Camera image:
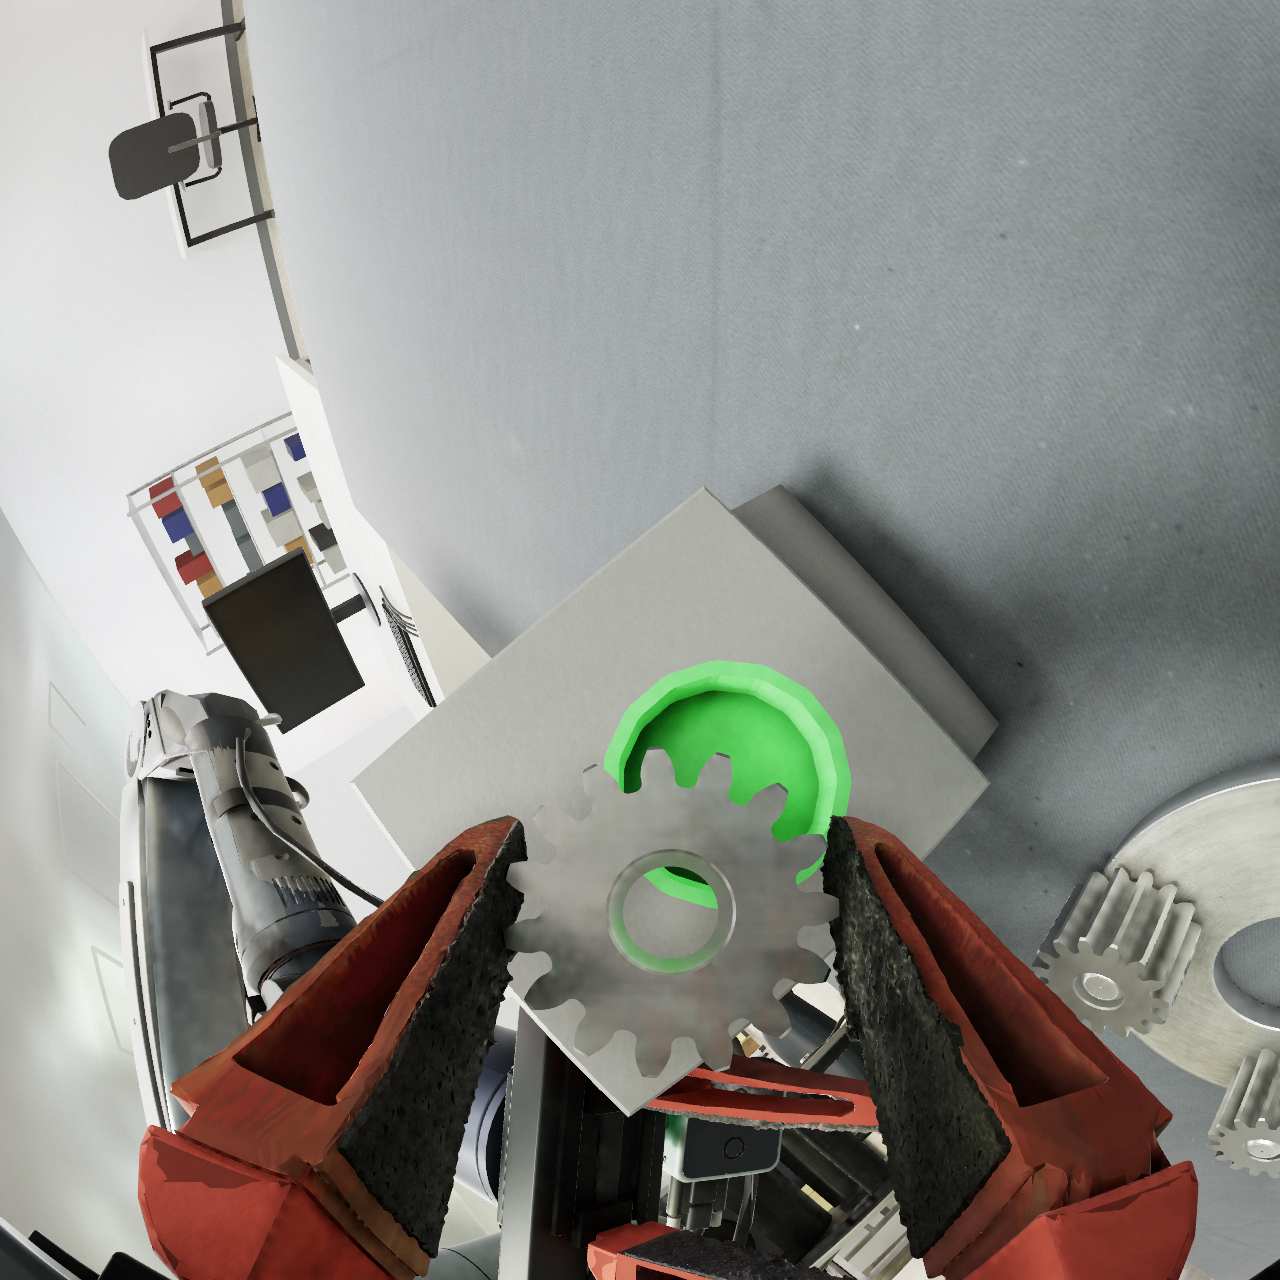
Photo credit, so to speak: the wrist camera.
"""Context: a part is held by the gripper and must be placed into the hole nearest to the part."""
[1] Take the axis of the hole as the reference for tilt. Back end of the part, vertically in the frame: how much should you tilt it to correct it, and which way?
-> 8°, down
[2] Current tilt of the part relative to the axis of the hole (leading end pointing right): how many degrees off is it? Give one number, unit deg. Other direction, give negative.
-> 0
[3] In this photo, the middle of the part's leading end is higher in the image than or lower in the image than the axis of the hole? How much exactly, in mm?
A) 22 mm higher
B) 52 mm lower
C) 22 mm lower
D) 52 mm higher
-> C
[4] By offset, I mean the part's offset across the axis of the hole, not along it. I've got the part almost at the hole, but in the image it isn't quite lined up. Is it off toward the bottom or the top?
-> bottom
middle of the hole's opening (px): (728, 783)
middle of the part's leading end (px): (670, 912)
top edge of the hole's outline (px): (725, 674)
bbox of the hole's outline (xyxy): [618, 675, 836, 892]
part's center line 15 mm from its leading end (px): (670, 912)
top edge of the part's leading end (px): (670, 784)
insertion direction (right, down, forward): [0.04, 0.28, 0.96]
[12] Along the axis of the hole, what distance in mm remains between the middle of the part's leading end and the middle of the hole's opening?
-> Hard to tell when looking along the axis: about 15 to 28 mm. A side view would settle it.
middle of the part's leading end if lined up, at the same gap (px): (741, 774)
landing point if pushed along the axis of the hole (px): (669, 897)
